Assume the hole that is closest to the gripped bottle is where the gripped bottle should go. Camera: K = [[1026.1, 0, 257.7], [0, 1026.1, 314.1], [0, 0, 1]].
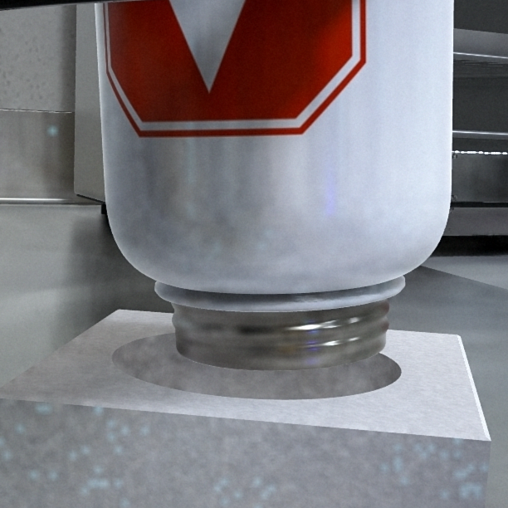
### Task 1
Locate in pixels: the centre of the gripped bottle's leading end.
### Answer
[280, 345]
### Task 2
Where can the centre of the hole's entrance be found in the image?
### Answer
[256, 360]
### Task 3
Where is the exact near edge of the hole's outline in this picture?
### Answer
[252, 398]
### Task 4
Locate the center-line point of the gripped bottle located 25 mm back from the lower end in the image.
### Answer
[279, 254]
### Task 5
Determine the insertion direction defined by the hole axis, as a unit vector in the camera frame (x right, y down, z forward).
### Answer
[-0.05, 0.98, 0.19]
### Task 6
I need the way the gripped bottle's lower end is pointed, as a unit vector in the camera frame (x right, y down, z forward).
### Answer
[0.03, 0.98, 0.20]
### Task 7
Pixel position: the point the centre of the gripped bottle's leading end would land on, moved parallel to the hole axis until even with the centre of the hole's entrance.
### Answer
[280, 358]
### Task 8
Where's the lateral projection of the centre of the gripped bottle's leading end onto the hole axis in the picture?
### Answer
[257, 346]
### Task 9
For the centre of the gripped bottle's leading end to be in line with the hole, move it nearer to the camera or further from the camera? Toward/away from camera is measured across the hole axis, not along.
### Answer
nearer
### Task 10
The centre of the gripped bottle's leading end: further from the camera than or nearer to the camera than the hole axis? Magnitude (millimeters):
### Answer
3.6 mm further
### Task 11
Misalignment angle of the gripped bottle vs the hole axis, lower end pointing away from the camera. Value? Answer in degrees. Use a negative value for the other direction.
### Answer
1
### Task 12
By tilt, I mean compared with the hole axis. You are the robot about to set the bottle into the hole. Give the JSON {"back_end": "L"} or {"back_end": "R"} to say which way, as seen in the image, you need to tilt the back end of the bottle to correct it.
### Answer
{"back_end": "R"}
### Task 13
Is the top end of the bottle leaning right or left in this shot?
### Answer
Left.
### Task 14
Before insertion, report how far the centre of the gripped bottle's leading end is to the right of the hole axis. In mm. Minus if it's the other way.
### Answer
6.3
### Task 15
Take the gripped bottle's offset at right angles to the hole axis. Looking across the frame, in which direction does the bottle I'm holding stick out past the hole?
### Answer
To the right.
